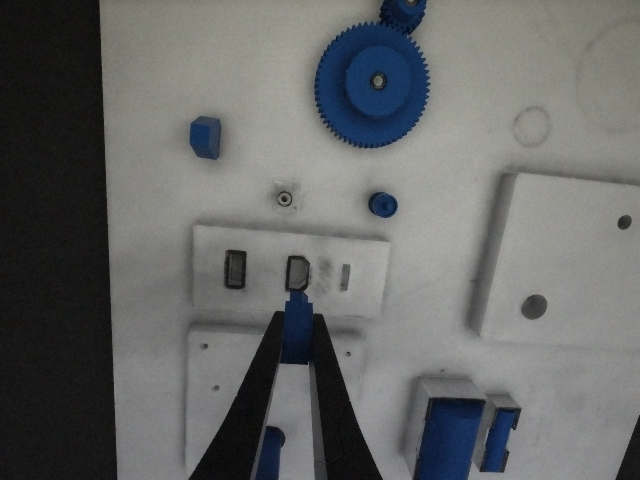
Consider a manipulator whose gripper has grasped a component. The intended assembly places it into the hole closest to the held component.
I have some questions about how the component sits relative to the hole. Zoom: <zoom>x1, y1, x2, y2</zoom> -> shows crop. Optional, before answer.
<zoom>250, 220, 390, 360</zoom>
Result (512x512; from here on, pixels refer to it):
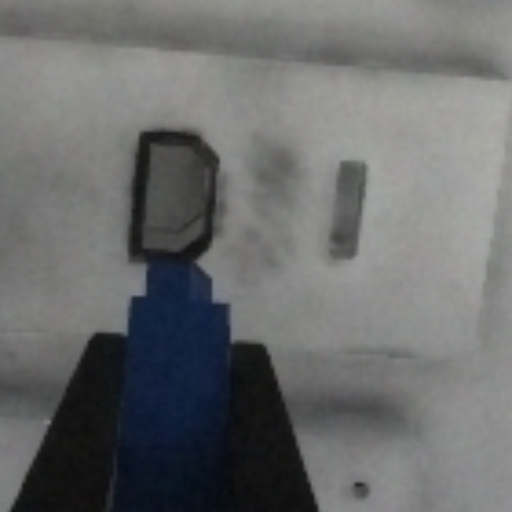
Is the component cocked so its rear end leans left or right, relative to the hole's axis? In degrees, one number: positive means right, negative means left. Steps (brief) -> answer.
Leading end at (175, 310)
20 mm back along its center line: (170, 421)
If it were straight, that would be at (175, 382)
The difference has a component of 5.4 px left
At about 8.6 px/mm, that's 5.4 / 8.6 = 0.6 mm
Its rear end leans asin(0.6 / 20) = 2° that way, so its leading end points right
Answer: -2
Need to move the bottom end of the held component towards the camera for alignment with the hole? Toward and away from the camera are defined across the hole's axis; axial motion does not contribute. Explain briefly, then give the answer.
Leading end at (175, 310), hole at (176, 199)
Gap along the axis ≈ 37.0 mm
Pushed straight in, it lands at (175, 215)
Its miss has a component of 16.0 px away from the camera
Scale that way ≈ 5.78 px/mm
Offset = 16.0 / 5.78 = 2.8 mm
Answer: Yes
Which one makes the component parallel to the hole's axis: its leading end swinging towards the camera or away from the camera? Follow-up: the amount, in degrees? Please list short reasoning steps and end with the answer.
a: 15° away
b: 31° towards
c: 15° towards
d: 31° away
Leading end at (175, 310)
20 mm back along its center line: (170, 421)
If it were straight, that would be at (175, 382)
The difference has a component of 41.9 px away from the camera
At about 7.84 px/mm, that's 41.9 / 7.84 = 5.3 mm
Its rear end leans asin(5.3 / 20) = 15° that way, so its leading end points towards the camera
Answer: a
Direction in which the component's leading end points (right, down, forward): [-0.03, -0.47, 0.88]
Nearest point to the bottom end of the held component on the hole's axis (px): (176, 290)
